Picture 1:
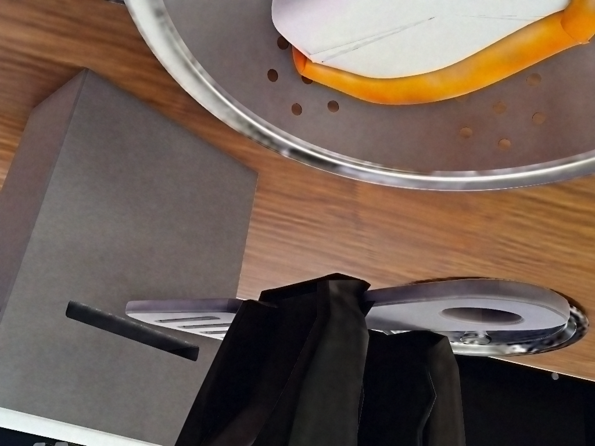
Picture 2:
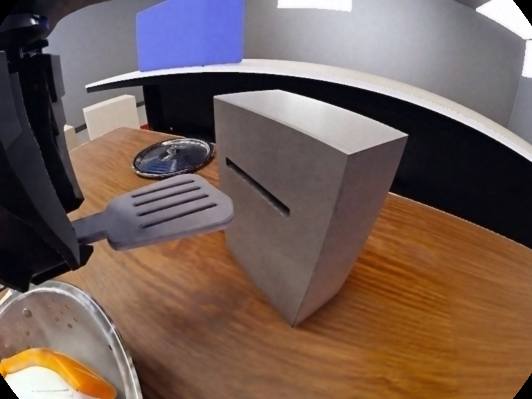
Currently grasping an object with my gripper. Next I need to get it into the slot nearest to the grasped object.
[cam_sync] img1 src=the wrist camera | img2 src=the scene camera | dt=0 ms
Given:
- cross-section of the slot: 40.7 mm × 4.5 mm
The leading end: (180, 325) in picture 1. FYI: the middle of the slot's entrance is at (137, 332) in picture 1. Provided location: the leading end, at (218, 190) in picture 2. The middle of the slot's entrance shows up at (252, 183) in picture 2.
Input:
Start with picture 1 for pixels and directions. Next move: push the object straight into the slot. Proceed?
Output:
Not yet. Swing the object's rear end 5 degrees toward the top of the picture and 3 degrees further from the camera, pivoting on its leading end. Turn it 6 degrees clockwise, as seen from its rear end. Shift the object 6.0 mm nearer to the camera. Then slide it straight in.
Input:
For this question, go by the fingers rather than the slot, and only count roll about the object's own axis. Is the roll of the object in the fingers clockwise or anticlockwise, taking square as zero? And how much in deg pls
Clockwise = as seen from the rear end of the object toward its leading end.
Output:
Anticlockwise, 10 degrees
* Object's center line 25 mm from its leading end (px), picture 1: (241, 321)
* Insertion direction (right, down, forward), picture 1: [-0.71, 0.23, 0.66]
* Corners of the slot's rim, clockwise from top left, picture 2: (225, 156), (290, 209), (288, 220), (226, 165)
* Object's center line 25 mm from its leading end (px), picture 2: (150, 209)
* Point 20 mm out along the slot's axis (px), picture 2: (199, 202)
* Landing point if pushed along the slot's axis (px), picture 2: (244, 181)
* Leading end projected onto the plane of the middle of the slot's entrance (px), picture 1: (157, 330)
